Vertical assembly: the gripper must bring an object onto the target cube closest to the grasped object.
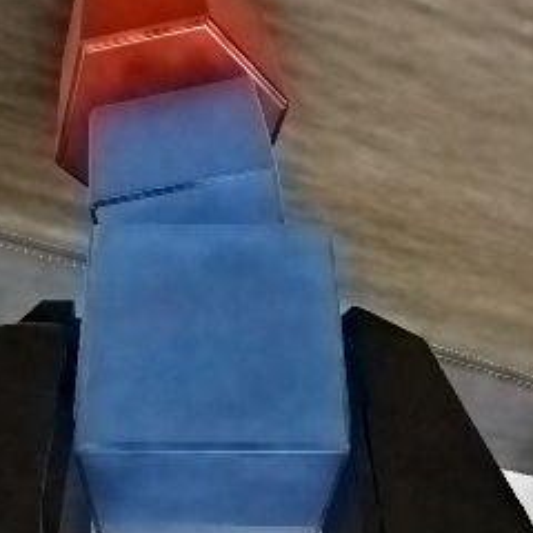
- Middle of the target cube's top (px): [199, 265]
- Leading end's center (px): [208, 291]
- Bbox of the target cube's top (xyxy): [83, 164, 300, 350]
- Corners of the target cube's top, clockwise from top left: [83, 203], [278, 164], [300, 319], [131, 350]
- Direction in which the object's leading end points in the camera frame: [0.01, -0.86, 0.52]
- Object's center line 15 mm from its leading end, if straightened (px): [219, 369]
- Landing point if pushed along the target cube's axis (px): [199, 221]
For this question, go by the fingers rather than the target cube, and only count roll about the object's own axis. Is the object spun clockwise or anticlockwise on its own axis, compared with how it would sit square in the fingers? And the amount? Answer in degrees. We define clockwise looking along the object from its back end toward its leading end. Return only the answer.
0°
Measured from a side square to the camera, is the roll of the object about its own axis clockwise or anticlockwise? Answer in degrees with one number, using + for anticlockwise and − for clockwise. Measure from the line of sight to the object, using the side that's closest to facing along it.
-1
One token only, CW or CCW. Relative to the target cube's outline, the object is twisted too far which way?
CW
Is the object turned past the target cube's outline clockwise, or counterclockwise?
clockwise
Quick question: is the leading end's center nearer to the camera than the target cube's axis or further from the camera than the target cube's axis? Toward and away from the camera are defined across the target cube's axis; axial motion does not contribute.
Nearer
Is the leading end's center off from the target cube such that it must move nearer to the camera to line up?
No
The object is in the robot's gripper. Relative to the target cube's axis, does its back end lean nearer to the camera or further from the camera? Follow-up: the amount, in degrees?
Further, 17°
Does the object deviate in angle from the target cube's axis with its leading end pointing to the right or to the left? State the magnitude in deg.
Right, 6°
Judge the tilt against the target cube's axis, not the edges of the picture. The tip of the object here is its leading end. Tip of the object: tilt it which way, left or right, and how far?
6° to the left
